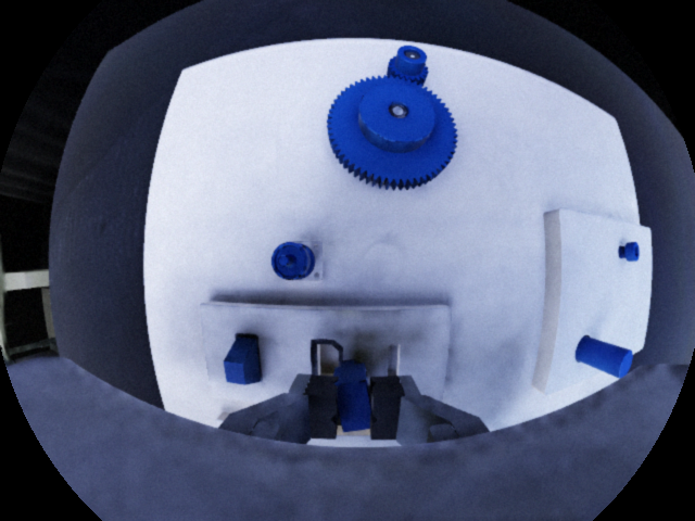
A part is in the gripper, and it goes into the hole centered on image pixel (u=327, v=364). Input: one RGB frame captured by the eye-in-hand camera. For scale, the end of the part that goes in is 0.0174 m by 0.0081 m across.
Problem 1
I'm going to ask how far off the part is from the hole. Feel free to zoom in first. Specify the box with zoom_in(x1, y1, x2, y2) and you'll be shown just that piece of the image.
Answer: zoom_in(290, 310, 420, 440)
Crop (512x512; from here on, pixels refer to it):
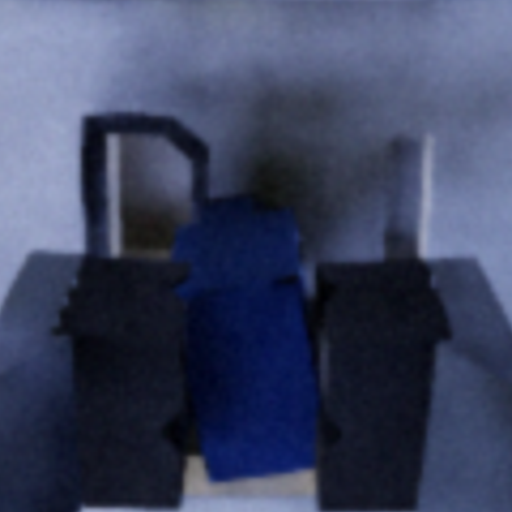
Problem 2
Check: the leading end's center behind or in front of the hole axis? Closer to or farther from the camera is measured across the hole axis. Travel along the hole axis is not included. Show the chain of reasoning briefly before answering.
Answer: Leading end at (253, 265), hole at (149, 213)
Gap along the axis ≈ 2.0 mm
Pushed straight in, it lands at (253, 257)
Its miss has a component of 33.4 px away from the viewer
Scale that way ≈ 7.98 px/mm
Offset = 33.4 / 7.98 = 4.2 mm
Answer: behind
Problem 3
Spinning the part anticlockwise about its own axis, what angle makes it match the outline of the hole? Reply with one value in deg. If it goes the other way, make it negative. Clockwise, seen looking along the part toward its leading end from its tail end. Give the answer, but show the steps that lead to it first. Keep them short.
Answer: Across its leading end, its midline runs from (216, 270) to (290, 259)
Matched to the hole, that would run from (216, 264) to (290, 265)
So it's rolled about 10° anticlockwise
Answer: -10
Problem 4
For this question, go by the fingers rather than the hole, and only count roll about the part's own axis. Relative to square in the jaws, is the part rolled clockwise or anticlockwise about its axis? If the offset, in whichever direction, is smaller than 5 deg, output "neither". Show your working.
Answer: Across its leading end, its midline runs from (216, 270) to (290, 259)
Square in the fingers, that would run from (216, 264) to (290, 265)
So it's rolled about 11° anticlockwise
Answer: anticlockwise
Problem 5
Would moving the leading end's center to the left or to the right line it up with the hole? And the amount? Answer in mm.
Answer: left, 12.0 mm
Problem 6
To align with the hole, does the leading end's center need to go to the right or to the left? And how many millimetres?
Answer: left, 12.0 mm
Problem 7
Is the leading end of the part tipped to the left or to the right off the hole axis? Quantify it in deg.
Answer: right, 1 deg
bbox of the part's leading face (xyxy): [203, 192, 298, 335]
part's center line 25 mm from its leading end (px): (253, 383)
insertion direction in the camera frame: [0.02, 0.01, 1.00]
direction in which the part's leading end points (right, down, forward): [0.03, 0.03, 1.00]
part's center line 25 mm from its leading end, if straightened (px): (255, 388)
